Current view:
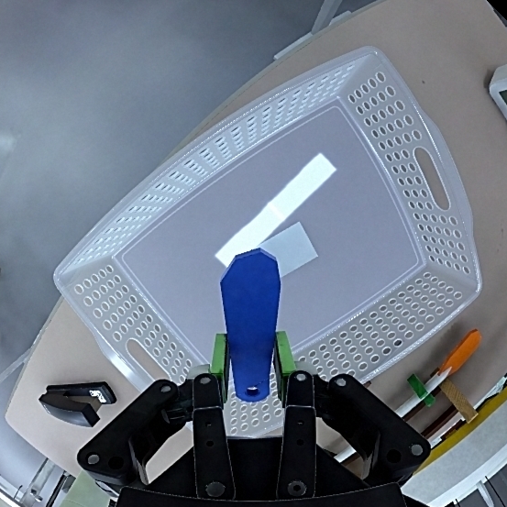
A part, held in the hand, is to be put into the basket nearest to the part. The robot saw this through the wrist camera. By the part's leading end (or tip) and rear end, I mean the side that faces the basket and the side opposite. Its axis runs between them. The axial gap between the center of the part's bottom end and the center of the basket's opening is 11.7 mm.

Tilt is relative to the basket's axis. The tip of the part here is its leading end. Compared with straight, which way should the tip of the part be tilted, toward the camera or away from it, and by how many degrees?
Away from the camera, 6.8°
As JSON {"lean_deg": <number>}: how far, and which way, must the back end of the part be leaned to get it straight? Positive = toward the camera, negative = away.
{"lean_deg": 6.8}
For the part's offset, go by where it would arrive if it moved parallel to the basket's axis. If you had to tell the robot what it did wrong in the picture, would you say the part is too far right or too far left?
I'd say it's too far left.
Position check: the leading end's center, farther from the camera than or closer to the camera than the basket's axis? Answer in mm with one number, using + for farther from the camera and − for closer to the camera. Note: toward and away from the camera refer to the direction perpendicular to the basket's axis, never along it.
20.8
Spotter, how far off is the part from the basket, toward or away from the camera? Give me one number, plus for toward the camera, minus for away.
-20.8 mm
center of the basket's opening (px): [297, 284]
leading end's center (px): [254, 336]
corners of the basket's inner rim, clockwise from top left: [57, 277], [374, 50], [479, 289], [218, 446]
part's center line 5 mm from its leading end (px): [254, 341]
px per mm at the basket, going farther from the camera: 1.5
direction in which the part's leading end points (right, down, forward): [0.03, -0.43, 0.90]
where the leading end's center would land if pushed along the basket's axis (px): [253, 327]
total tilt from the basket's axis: 6.9°
